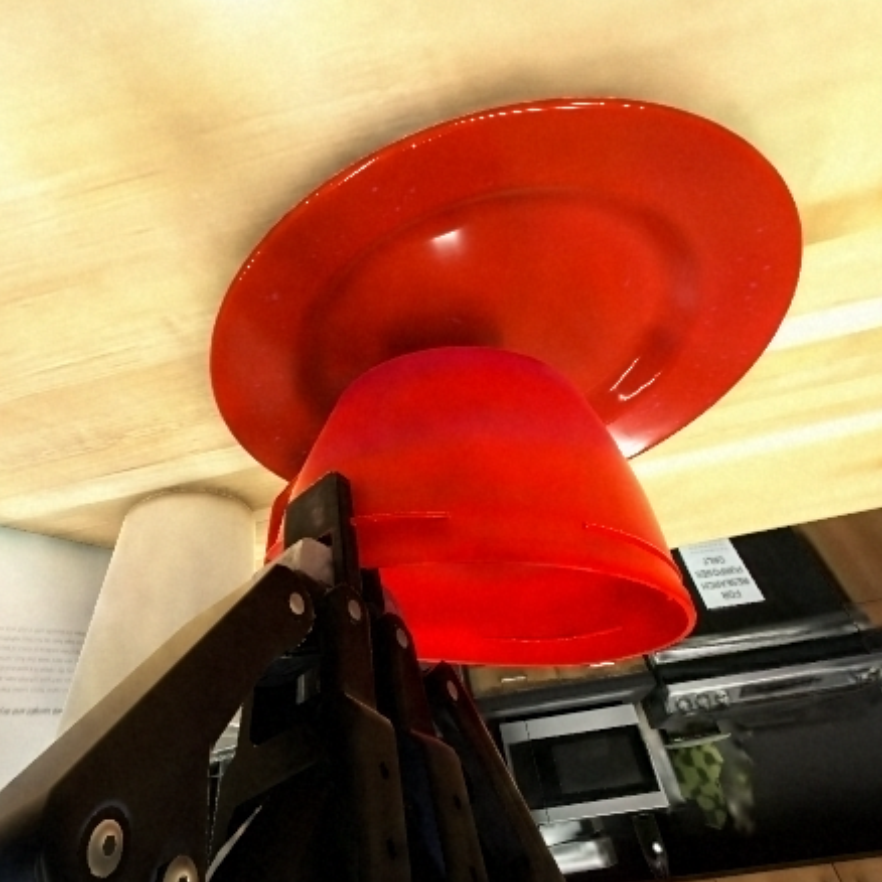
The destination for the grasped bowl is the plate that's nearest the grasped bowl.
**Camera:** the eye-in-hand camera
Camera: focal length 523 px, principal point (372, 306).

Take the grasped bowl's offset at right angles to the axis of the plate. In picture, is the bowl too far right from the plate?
No

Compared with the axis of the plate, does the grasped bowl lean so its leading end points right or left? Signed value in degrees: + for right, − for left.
10.2

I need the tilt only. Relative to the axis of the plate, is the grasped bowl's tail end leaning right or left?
left

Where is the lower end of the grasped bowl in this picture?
(453, 413)

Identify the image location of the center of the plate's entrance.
(500, 378)

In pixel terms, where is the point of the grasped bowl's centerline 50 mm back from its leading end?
(460, 531)

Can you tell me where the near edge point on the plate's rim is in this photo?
(441, 142)

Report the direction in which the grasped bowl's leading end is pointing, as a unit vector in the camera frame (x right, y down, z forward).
[0.06, -0.73, 0.68]

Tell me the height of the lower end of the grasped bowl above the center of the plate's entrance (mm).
15.4 mm

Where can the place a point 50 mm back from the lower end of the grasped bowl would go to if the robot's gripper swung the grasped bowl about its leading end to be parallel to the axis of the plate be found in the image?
(484, 527)

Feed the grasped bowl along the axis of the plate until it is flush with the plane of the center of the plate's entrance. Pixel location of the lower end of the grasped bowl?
(446, 385)
